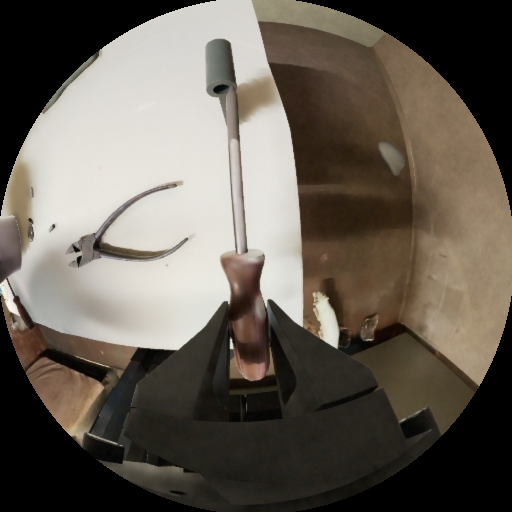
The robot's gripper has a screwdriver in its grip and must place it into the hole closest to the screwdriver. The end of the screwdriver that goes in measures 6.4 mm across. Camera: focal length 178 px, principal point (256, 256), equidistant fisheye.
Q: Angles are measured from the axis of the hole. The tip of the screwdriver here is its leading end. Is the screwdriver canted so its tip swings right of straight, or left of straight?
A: Right
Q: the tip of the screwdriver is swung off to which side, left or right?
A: right
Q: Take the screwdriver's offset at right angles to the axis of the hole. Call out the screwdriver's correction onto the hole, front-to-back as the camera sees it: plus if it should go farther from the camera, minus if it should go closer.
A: +1.6 mm
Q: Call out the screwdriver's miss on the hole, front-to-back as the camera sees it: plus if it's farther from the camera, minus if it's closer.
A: -1.6 mm
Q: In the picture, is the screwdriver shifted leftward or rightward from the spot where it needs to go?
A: It's shifted rightward.
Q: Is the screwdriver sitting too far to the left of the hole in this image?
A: No
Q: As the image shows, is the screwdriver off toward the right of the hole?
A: Yes
